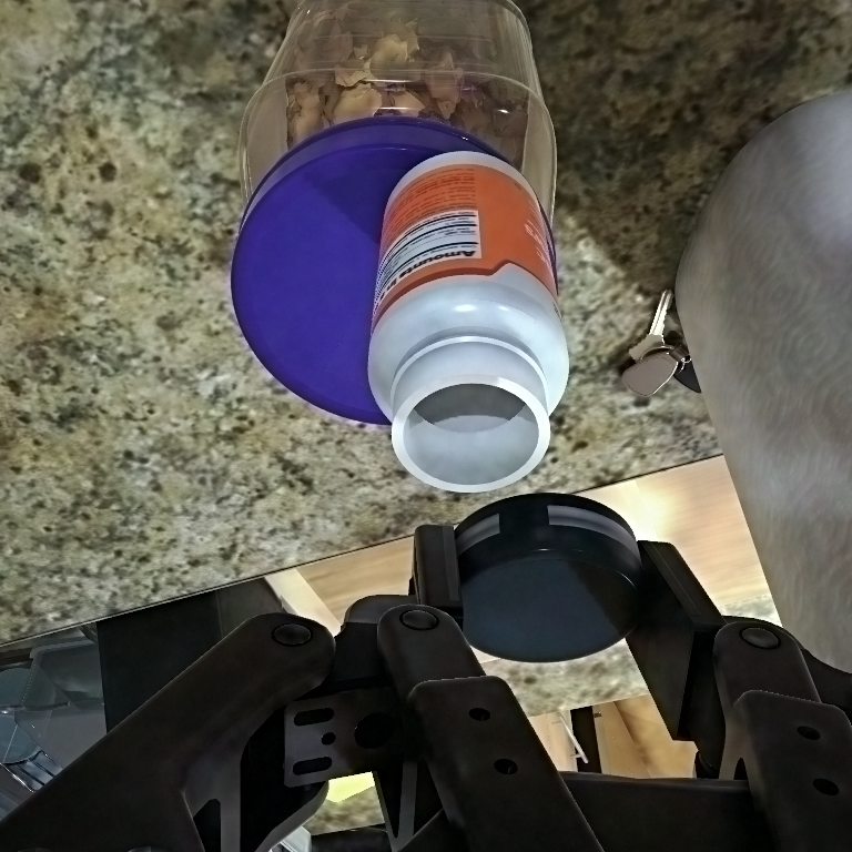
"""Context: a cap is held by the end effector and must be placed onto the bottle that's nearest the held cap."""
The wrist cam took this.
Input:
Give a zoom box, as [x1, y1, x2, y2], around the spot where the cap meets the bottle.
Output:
[320, 190, 820, 690]
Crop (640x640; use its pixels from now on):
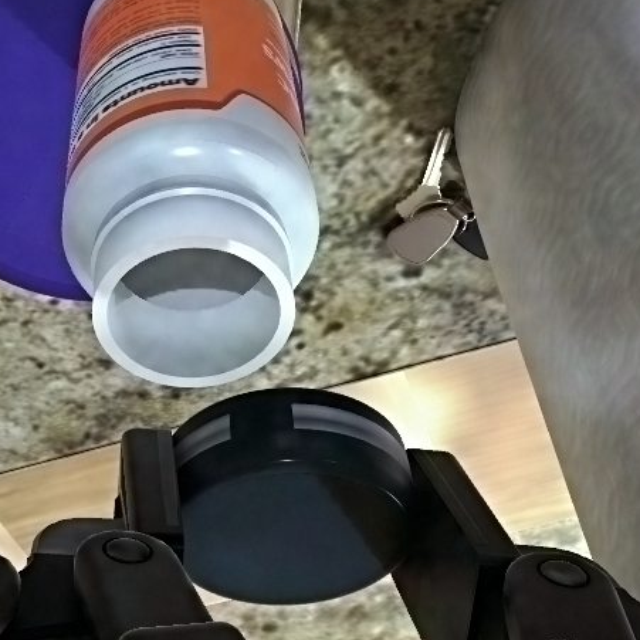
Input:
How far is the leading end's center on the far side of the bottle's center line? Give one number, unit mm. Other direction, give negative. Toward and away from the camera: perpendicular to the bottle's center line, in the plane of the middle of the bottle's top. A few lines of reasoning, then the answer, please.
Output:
Leading end at x=281, y=467, bottle at x=193, y=316
Gap along the axis ≈ 31.2 mm
Pushed straight on, it lands at x=266, y=334
Its miss has a component of 23.0 px to the far side
Scale that way ≈ 4.12 px/mm
Offset = 23.0 / 4.12 = 5.6 mm
So: 5.6
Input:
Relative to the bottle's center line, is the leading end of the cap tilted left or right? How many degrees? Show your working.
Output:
Leading end at x=281, y=467
10 mm back along its center line: x=286, y=519
If it were straight, that would be at x=287, y=517
The difference has a component of 0.5 px left
At about 6.63 px/mm, that's 0.5 / 6.63 = 0.1 mm
Its tail end leans asin(0.1 / 10) = 1° that way, so its leading end points right
So: Right, 1 deg
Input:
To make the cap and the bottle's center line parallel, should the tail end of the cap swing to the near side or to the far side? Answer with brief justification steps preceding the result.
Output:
Leading end at x=281, y=467
10 mm back along its center line: x=286, y=519
If it were straight, that would be at x=287, y=517
The difference has a component of 2.1 px to the far side
At about 4.09 px/mm, that's 2.1 / 4.09 = 0.5 mm
Its tail end leans asin(0.5 / 10) = 3° that way, so its leading end points to the near side
So: Near side
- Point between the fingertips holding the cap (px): x=279, y=491
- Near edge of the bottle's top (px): x=184, y=235
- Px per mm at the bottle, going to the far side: 4.2
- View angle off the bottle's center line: 42 deg
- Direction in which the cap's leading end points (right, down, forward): [0.02, -0.69, 0.72]
